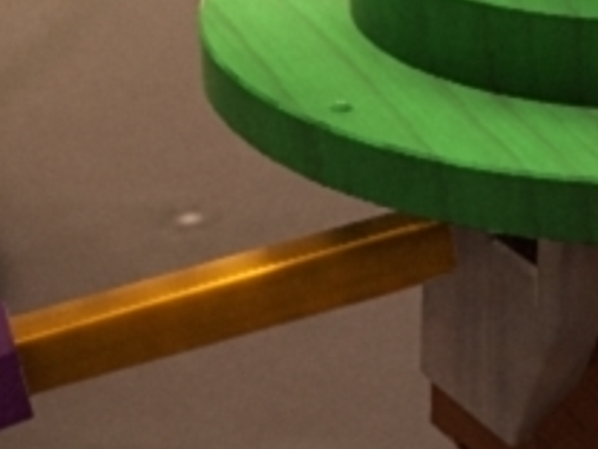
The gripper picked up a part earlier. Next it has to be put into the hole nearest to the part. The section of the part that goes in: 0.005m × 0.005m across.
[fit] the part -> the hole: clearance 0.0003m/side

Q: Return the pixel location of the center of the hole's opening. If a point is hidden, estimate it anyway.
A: (513,221)
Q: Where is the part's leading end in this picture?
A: (451,236)
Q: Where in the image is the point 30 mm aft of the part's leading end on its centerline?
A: (71,342)
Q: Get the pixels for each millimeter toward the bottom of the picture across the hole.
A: 13.0
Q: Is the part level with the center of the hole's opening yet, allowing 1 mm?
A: no
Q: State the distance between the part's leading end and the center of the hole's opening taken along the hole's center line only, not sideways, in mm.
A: 5.4 mm
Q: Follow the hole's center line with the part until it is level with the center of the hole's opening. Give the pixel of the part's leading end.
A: (510,220)
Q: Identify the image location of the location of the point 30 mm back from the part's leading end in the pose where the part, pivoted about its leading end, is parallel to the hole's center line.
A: (91,328)
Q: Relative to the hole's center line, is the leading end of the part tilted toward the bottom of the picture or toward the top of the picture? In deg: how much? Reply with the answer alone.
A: up, 1°
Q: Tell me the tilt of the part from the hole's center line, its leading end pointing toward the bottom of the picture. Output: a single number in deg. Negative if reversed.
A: -1
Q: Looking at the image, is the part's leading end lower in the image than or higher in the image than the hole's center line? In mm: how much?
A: higher, 0.1 mm
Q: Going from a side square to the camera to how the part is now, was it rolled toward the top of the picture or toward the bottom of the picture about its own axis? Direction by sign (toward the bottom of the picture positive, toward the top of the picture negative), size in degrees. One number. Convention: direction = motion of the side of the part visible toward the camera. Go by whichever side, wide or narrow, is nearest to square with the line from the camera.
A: +27
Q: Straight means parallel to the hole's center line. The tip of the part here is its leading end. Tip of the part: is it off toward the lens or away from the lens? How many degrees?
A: Toward the lens, 18°
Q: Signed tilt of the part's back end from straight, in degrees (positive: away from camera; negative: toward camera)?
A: +18°
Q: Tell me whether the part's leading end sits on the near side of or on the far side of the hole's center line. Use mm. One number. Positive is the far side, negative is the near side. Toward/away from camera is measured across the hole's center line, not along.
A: +0.4
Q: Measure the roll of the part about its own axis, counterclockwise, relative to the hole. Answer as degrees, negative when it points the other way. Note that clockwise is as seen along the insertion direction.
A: +4
